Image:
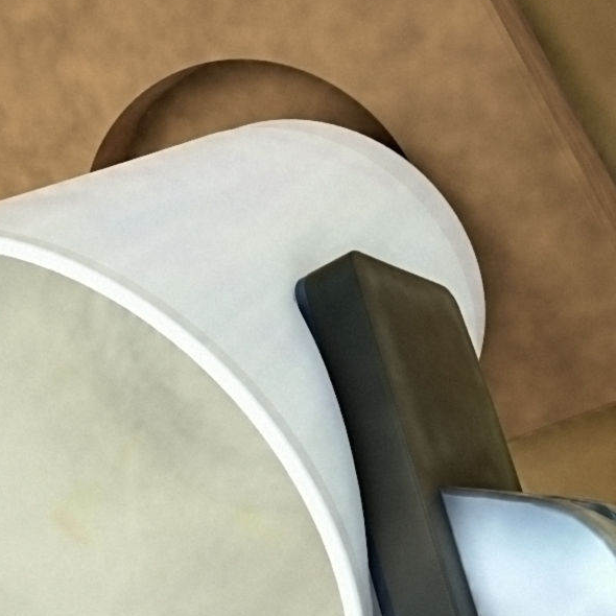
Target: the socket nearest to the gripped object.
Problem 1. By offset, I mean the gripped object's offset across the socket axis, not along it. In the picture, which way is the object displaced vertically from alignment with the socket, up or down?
Down
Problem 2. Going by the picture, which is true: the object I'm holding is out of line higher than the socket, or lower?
lower
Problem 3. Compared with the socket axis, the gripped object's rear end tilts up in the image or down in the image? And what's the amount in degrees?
Down, 0.9°
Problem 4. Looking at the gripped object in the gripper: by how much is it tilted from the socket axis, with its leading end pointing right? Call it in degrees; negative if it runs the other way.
0.8
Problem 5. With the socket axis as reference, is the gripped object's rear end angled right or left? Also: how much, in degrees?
Left, 0.8°
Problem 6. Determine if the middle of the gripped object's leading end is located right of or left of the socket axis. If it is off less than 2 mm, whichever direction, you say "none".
Right
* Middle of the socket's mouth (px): (245, 256)
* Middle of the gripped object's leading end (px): (300, 301)
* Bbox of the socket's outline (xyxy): [82, 59, 437, 426]
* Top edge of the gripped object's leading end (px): (305, 118)
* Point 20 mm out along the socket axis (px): (199, 290)
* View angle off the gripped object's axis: 28.2°
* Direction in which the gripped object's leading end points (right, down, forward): [0.42, -0.36, 0.83]
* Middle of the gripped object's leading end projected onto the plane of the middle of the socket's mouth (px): (306, 295)
